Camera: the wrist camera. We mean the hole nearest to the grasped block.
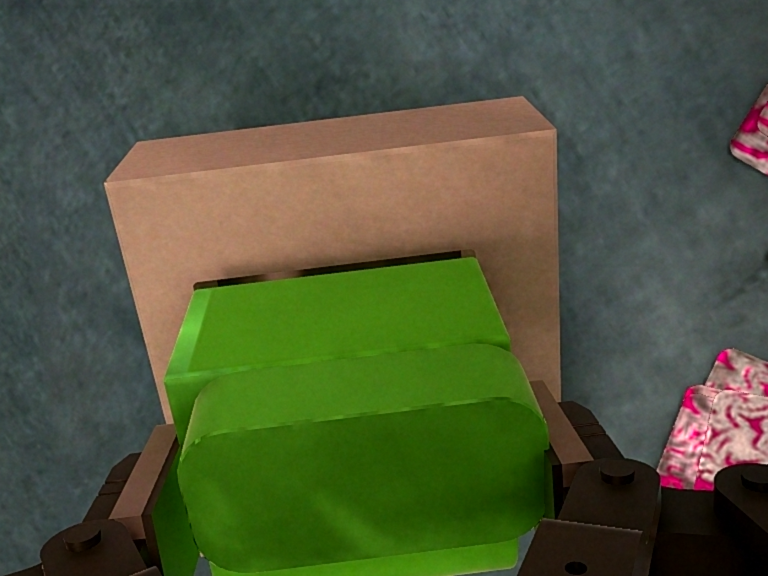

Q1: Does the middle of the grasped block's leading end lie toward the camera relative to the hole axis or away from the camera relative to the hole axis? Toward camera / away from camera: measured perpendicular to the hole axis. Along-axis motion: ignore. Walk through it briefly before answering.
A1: Leading end at (352, 396), hole at (351, 390)
Gap along the axis ≈ 9.3 mm
Pushed straight in, it lands at (351, 375)
Its miss has a component of 14.3 px toward the camera
Scale that way ≈ 3.57 px/mm
Offset = 14.3 / 3.57 = 4.0 mm
Answer: toward
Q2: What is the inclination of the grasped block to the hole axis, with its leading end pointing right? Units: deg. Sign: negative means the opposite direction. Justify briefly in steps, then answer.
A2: Leading end at (352, 396)
50 mm back along its center line: (360, 551)
If it were straight, that would be at (359, 550)
The difference has a component of 0.5 px right
At about 5.74 px/mm, that's 0.5 / 5.74 = 0.1 mm
Its rear end leans asin(0.1 / 50) = 0° that way
Answer: 0
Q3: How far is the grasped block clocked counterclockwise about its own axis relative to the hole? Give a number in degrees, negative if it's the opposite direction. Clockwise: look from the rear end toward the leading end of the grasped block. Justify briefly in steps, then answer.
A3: Across its leading end, its midline runs from (219, 412) to (484, 380)
Matched to the hole, that would run from (219, 412) to (484, 380)
So it's rolled about 0°
Answer: 0
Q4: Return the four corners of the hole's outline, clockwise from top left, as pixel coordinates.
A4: (192, 282), (475, 248), (489, 483), (243, 513)
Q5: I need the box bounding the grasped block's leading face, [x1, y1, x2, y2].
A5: [192, 255, 490, 519]
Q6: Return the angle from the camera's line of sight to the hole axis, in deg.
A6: 32 degrees
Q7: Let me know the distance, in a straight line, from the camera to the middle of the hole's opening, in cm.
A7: 20.1 cm
